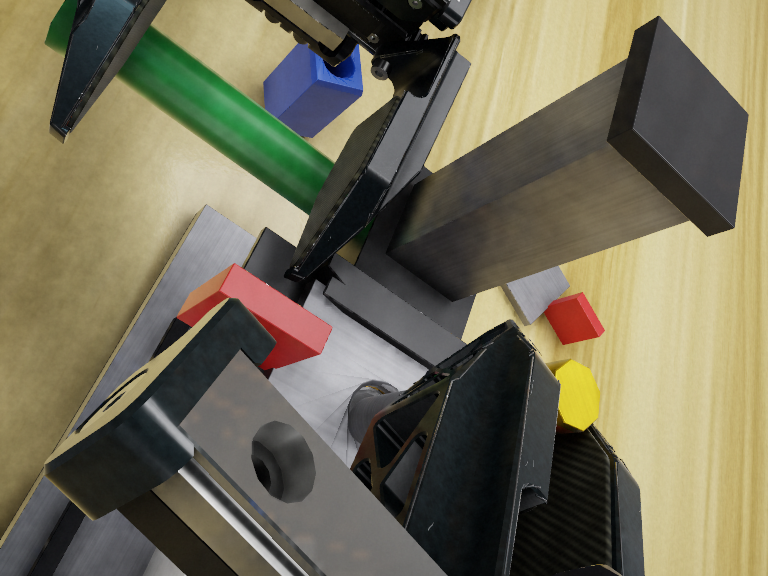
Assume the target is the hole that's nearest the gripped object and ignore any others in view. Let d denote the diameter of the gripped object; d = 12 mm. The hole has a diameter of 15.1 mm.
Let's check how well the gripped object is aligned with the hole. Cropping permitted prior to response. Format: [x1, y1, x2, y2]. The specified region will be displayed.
[260, 370, 440, 550]
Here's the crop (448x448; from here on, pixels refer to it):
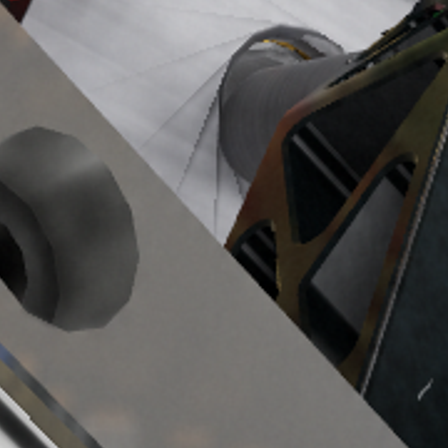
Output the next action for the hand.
Shift the gripped object 1.5 mm up in the image and 4.7 mm away from the camera. Then guide it straight in.
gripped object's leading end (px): (261,132)
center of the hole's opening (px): (293,111)
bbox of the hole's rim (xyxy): [224, 30, 359, 193]
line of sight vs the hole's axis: 34°
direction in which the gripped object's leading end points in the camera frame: [-0.56, 0.23, 0.79]
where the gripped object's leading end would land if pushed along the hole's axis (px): (256,133)
